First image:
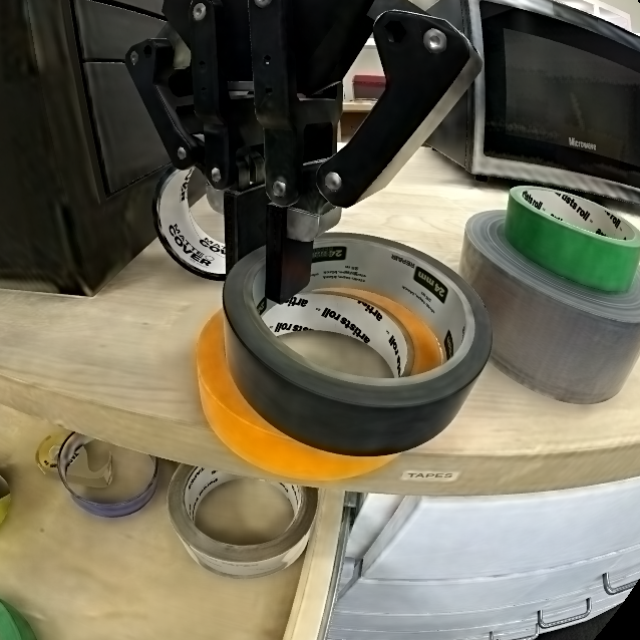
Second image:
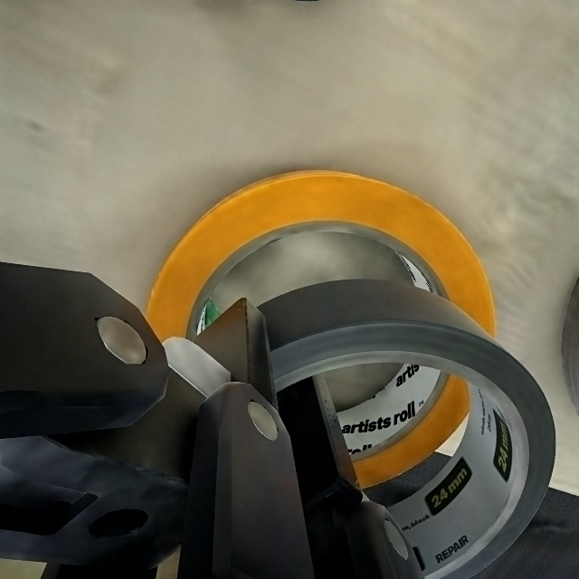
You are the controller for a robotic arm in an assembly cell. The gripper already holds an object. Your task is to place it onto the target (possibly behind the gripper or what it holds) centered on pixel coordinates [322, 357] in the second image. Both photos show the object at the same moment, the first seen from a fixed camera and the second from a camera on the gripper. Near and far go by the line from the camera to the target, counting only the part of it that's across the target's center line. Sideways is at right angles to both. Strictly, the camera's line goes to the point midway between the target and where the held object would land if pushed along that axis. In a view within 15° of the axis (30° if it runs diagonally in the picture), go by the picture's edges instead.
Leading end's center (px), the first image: (351, 346)
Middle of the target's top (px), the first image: (320, 339)
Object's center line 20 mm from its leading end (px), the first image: (360, 302)
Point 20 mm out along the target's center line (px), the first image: (323, 298)
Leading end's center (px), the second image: (344, 427)
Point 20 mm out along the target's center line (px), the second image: (331, 395)
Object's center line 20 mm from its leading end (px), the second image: (361, 483)
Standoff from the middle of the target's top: 9.3 mm
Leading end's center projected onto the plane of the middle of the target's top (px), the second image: (339, 408)
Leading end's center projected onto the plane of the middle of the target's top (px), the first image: (348, 364)

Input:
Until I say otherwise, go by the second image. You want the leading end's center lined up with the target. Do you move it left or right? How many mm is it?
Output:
Left, 1.2 mm

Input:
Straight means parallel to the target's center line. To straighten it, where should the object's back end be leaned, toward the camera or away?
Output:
It should be leaned toward the camera.

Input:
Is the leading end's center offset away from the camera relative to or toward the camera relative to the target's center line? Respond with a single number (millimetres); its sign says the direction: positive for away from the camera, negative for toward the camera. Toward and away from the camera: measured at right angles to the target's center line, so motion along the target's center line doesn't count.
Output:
+18.9

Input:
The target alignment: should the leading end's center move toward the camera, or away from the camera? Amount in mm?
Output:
Toward, 18.9 mm
